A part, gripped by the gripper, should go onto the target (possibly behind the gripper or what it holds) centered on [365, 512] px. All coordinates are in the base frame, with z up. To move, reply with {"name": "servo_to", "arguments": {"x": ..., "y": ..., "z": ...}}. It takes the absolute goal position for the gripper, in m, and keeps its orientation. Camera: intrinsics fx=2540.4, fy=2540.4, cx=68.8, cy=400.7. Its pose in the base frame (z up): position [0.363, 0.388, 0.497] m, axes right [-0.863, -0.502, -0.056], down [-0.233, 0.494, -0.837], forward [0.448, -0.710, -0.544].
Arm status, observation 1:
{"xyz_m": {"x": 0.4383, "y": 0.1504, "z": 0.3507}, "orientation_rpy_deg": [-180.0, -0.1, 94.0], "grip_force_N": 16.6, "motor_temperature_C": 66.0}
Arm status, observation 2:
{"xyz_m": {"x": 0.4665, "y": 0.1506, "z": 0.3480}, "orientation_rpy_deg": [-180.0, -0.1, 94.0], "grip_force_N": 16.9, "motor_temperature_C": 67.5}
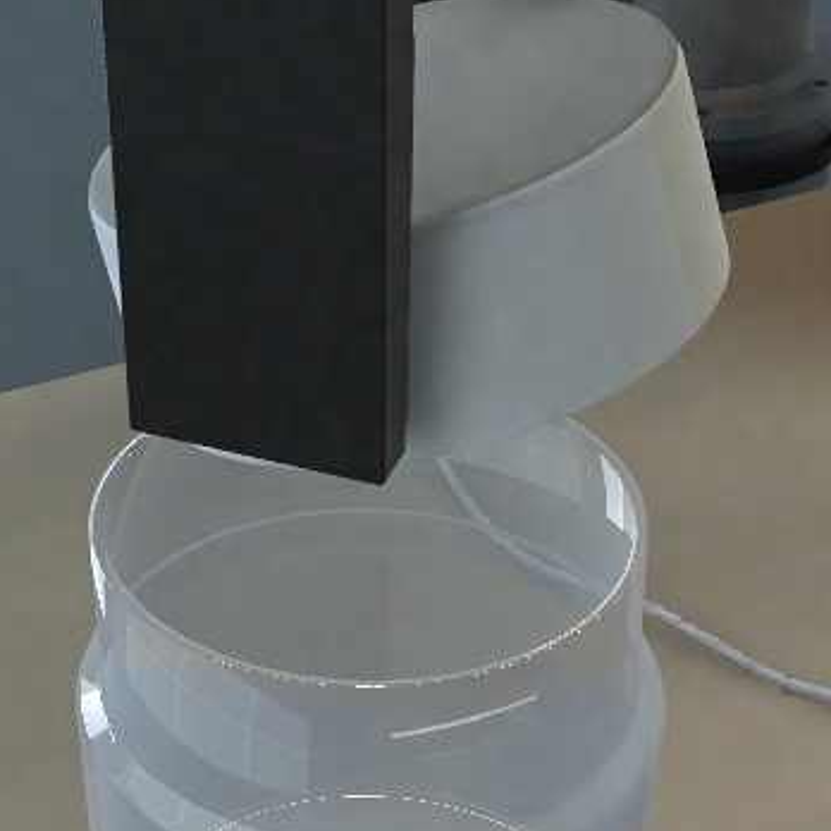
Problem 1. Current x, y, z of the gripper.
{"x": 0.4665, "y": 0.1506, "z": 0.3480}

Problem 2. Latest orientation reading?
[-180.0, -0.1, 94.0]

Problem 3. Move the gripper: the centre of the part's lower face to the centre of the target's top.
{"name": "servo_to", "arguments": {"x": 0.4668, "y": 0.1680, "z": 0.3308}}
